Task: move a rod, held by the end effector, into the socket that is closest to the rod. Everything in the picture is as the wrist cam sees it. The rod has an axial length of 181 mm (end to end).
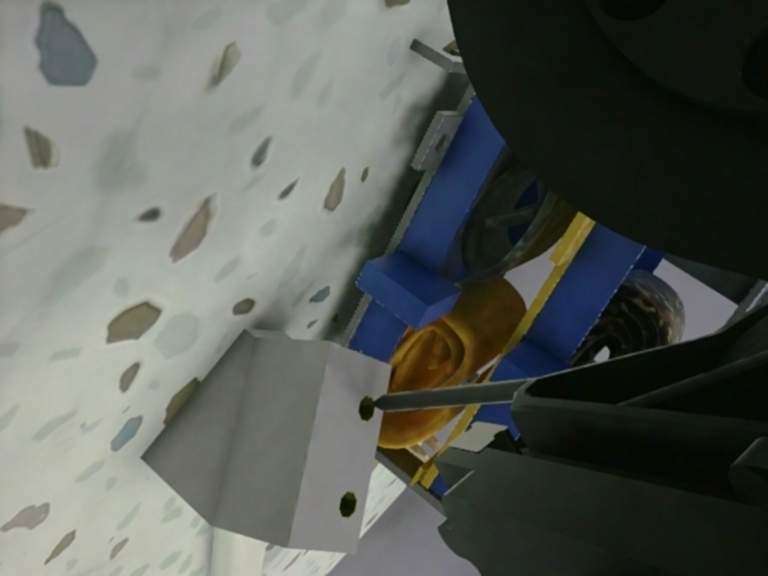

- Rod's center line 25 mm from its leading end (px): (415, 400)
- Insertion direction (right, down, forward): [-0.77, 0.01, 0.63]
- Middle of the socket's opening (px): (366, 408)
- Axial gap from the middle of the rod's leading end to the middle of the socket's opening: 3.7 mm
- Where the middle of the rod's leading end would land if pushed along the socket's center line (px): (367, 403)
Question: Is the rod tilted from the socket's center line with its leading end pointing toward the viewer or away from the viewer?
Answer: Away
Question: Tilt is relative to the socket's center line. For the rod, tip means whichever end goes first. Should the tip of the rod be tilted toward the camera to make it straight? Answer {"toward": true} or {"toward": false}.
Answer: {"toward": true}
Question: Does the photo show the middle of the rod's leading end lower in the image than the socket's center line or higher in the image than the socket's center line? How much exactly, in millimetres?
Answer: 2.1 mm higher
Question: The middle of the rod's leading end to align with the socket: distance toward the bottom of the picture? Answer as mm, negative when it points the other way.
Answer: 2.1
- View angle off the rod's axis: 35°
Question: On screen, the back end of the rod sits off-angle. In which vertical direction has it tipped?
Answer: Up
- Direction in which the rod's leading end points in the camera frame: [-0.58, 0.17, 0.79]
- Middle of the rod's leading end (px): (374, 403)
